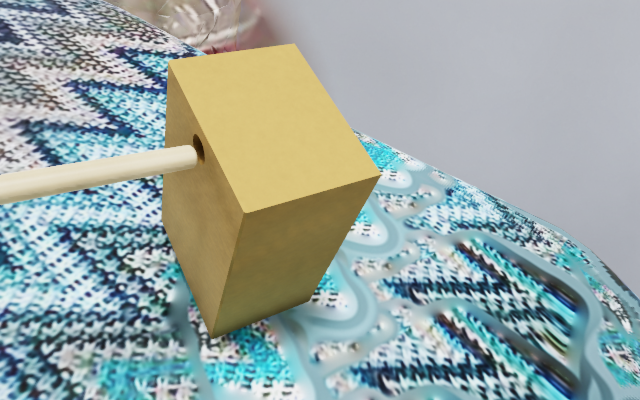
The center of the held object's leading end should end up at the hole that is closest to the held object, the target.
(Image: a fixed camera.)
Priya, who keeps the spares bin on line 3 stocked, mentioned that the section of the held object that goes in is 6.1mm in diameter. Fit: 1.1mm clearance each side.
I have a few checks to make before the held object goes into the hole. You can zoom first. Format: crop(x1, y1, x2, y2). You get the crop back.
crop(10, 60, 210, 260)
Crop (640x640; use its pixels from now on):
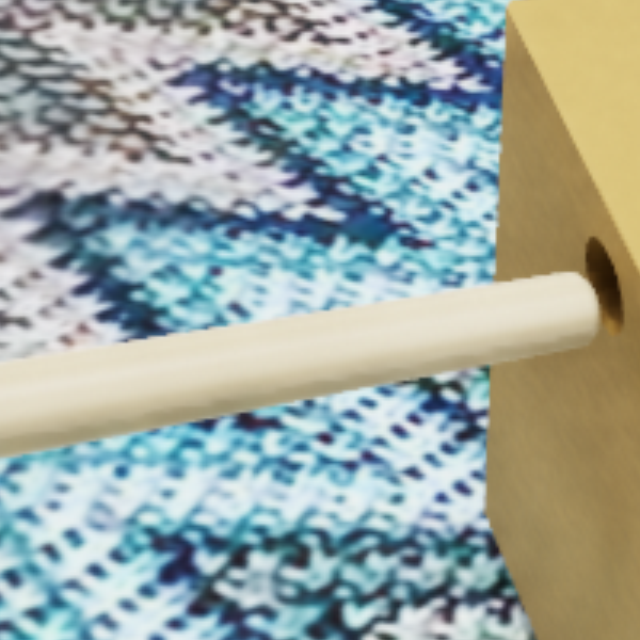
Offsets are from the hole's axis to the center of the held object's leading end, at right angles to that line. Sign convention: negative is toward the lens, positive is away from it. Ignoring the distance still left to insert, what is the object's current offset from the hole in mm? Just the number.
-4.3
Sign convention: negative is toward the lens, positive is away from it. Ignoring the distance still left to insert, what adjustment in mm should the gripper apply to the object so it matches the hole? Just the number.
4.3
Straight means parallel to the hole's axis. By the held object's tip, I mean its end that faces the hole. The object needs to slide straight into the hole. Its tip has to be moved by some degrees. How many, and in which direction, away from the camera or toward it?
2 degrees, toward the camera.
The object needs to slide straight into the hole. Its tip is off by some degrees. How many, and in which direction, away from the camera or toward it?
2 degrees, away from the camera.
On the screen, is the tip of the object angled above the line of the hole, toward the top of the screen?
No
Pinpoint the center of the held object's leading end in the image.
(591, 306)
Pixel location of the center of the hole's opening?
(604, 287)
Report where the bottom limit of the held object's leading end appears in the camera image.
(598, 343)
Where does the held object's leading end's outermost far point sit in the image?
(579, 308)
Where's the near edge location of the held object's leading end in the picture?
(603, 304)
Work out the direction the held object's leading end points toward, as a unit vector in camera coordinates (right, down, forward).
[0.84, -0.21, 0.50]
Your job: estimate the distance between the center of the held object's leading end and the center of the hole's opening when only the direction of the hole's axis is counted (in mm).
2.7
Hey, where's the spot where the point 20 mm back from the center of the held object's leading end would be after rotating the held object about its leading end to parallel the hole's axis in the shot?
(333, 363)
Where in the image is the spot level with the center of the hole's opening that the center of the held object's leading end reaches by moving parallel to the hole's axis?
(623, 299)
